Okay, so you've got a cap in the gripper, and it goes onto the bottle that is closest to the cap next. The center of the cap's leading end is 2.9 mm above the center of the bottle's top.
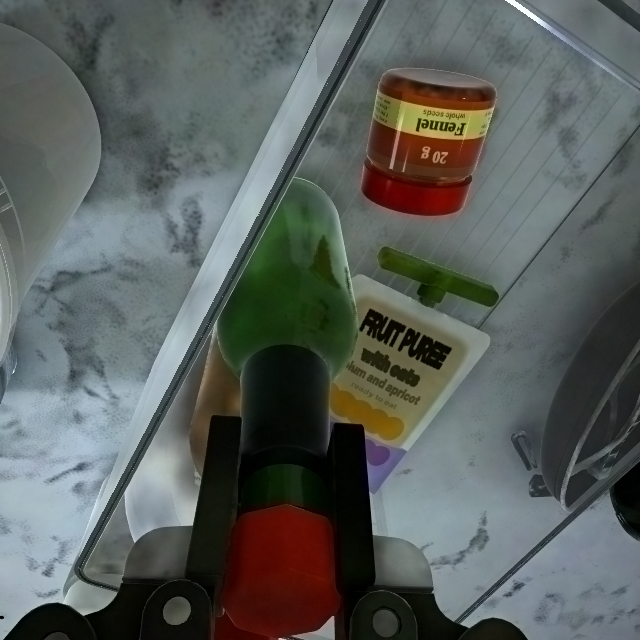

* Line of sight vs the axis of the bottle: 51°
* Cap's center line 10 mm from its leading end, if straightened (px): (281, 584)

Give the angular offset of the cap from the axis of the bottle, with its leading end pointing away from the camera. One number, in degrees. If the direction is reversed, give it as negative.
-1
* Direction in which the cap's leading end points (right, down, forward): [-0.03, -0.54, 0.84]
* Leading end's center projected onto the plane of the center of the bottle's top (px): (282, 531)

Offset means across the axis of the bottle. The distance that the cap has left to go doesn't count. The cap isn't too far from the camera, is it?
No, it isn't.

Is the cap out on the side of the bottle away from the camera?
No
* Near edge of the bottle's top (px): (284, 504)
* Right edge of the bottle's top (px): (329, 536)
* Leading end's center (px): (282, 542)
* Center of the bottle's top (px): (283, 536)
